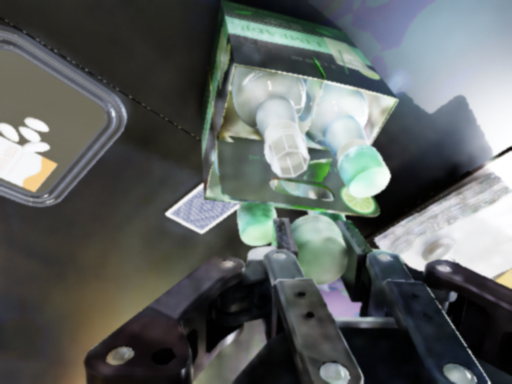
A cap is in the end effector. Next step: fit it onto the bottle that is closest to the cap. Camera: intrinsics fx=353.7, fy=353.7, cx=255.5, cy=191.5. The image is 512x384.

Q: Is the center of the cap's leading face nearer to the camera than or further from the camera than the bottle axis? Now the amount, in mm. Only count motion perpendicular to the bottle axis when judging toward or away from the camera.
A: 11.1 mm further

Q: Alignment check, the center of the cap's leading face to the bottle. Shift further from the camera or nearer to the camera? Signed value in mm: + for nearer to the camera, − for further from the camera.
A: 11.1

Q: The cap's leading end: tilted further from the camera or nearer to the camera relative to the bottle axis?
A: further

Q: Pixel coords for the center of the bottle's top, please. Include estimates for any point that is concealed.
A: [290, 163]

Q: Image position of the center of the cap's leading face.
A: [312, 237]

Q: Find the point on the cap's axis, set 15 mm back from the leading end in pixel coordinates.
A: [317, 255]

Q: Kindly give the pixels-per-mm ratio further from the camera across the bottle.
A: 1.4

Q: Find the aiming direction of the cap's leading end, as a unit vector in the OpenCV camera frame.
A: [-0.01, -0.42, 0.91]

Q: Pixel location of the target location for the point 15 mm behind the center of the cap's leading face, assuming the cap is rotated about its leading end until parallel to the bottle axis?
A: [320, 264]
